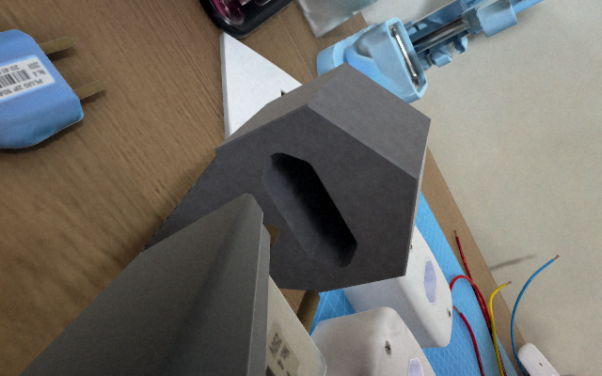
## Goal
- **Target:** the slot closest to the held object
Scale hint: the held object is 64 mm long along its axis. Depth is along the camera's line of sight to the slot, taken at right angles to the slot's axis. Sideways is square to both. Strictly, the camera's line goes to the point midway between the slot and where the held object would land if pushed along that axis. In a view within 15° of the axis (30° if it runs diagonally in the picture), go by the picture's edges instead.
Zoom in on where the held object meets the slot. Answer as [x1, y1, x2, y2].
[170, 60, 450, 340]
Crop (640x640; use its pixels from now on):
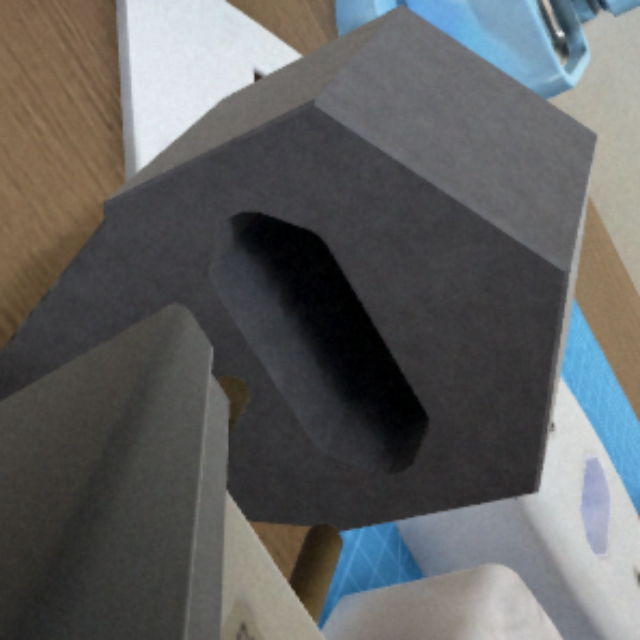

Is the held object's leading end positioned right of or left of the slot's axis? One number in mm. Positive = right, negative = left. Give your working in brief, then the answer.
Leading end at [282, 460], slot at [319, 351]
Gap along the axis ≈ 18.5 mm
Pushed straight in, it lands at [335, 359]
Its miss has a component of 18.4 px right
Scale that way ≈ 8.47 px/mm
Offset = 18.4 / 8.47 = 2.2 mm
So: +2.2

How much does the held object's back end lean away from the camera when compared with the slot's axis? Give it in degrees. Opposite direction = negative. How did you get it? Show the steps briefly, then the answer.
If it were straight, the held object would be seen about 46° from end-on
It's seen about 38° from end-on
Its back end leans 46 - 38 = 8° towards the camera, so its leading end points away from the camera
So: -8
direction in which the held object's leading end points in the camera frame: [0.25, -0.42, 0.87]
